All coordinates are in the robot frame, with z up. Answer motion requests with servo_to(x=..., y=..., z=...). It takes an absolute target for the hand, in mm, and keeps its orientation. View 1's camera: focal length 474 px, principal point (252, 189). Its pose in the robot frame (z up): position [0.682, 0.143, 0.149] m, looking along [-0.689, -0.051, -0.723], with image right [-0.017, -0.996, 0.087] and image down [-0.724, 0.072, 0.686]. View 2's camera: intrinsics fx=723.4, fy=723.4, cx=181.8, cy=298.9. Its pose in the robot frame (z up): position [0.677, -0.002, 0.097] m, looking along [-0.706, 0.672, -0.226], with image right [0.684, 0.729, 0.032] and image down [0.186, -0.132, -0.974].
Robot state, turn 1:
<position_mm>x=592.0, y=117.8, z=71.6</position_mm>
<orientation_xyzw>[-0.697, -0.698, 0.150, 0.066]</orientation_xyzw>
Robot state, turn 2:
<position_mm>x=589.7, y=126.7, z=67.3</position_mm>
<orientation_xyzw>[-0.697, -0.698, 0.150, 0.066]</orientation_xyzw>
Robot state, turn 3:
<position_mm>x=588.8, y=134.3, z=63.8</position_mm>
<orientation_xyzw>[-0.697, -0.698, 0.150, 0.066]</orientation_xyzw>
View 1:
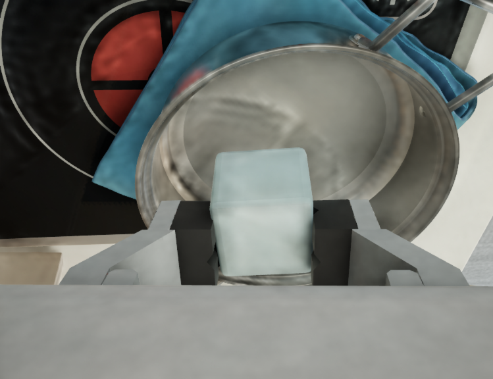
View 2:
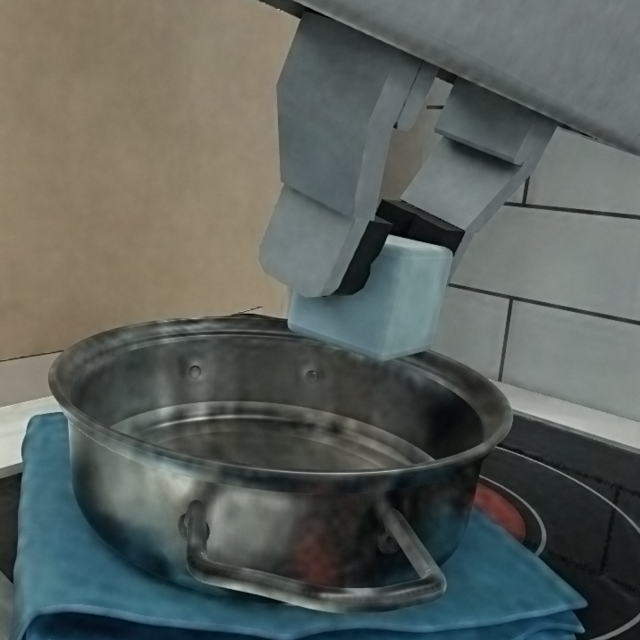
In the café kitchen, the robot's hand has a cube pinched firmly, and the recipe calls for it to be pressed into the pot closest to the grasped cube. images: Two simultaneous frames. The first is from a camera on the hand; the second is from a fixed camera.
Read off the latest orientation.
[-0.697, -0.698, 0.150, 0.066]
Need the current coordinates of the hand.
x=588.8, y=134.3, z=63.8
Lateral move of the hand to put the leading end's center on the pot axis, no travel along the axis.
servo_to(x=574.9, y=122.3, z=63.8)
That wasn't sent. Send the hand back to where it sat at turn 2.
servo_to(x=589.7, y=126.7, z=67.3)
